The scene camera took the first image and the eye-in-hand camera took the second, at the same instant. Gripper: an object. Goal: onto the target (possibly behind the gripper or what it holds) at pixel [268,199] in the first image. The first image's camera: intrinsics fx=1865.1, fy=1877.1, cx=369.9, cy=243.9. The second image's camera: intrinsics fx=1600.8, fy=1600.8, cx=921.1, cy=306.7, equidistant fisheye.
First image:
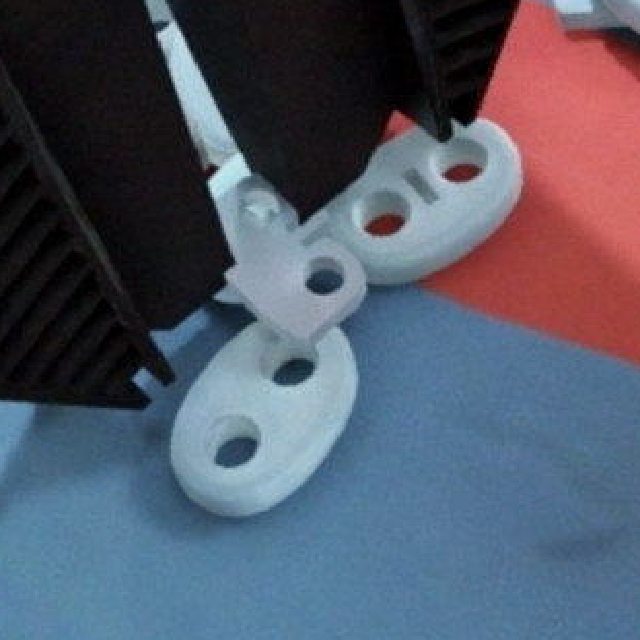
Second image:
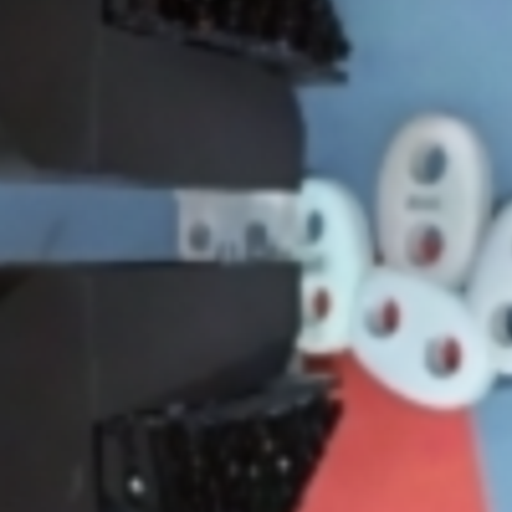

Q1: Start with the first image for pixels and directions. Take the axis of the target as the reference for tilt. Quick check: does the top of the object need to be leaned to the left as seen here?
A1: Yes.
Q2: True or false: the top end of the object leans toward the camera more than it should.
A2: True
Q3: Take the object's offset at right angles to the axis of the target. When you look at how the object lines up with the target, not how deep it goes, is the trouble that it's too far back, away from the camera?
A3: No
